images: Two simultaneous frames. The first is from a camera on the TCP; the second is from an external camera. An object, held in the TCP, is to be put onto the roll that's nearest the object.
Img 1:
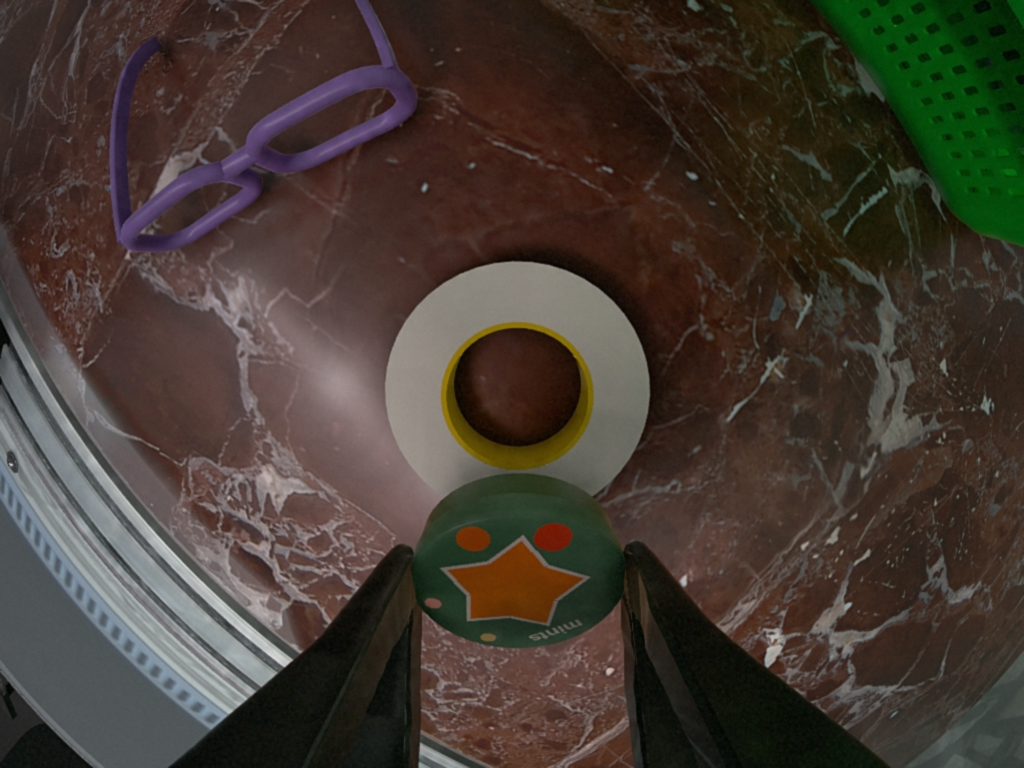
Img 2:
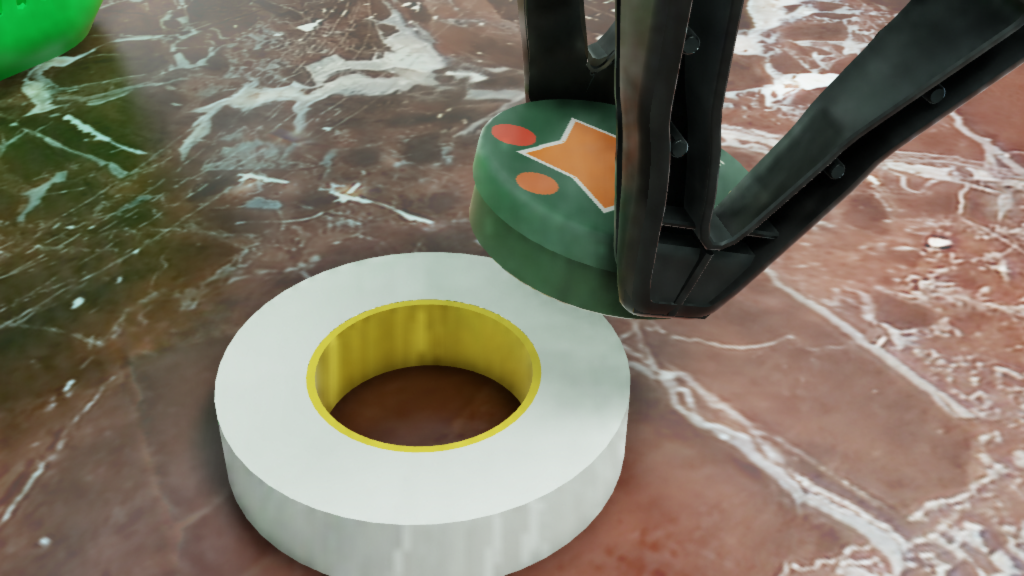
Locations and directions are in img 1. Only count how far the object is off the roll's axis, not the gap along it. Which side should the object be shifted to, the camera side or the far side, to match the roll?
The camera side, 31 mm.
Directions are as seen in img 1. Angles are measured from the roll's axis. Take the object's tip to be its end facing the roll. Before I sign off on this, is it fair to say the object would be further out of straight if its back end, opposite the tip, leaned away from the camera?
Yes
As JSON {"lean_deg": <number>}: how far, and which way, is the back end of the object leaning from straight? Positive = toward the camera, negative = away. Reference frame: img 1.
{"lean_deg": -12}
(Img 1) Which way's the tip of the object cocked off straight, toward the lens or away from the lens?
Toward
